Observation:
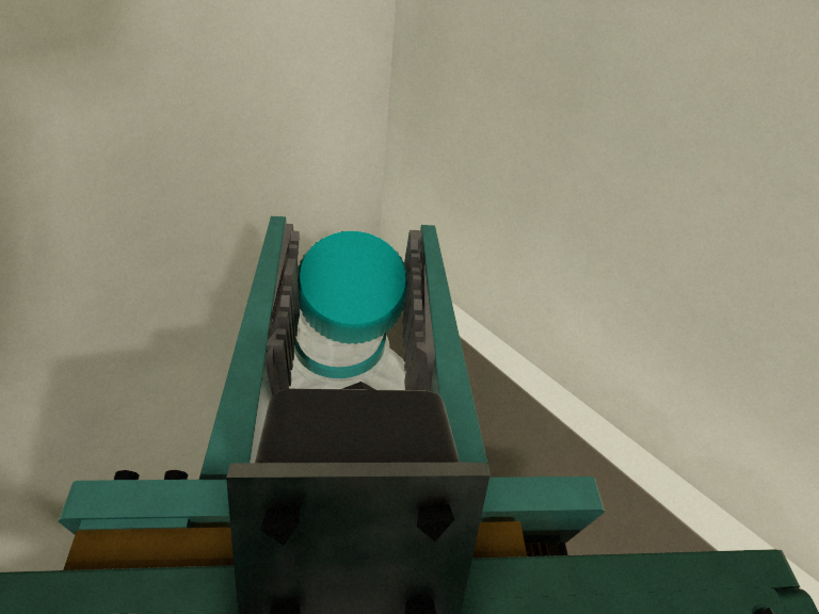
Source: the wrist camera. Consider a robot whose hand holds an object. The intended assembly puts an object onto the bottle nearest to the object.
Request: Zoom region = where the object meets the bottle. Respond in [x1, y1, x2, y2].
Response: [270, 230, 460, 420]
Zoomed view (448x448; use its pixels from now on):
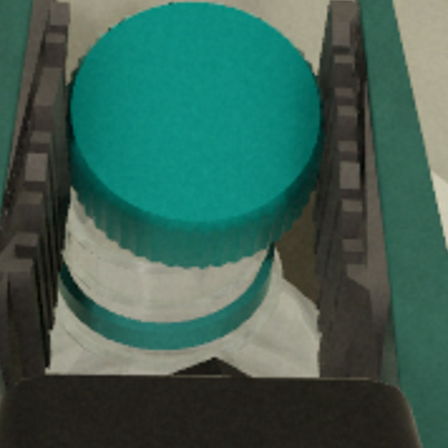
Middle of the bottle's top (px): [165, 186]
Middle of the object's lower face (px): [194, 151]
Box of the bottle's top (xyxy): [56, 114, 271, 269]
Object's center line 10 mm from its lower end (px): [196, 114]
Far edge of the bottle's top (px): [167, 112]
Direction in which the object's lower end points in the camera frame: [-0.13, 0.41, 0.90]
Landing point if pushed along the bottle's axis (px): [193, 186]
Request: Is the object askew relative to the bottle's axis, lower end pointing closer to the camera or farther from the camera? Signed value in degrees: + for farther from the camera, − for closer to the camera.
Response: +19.3
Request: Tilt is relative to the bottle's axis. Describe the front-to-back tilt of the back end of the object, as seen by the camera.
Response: Leaning toward the camera
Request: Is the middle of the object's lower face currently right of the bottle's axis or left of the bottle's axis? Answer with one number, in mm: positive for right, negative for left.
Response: +3.6
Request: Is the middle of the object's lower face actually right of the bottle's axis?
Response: Yes
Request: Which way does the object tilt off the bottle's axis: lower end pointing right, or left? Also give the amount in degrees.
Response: 0.8 degrees left
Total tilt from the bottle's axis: 19.3 degrees
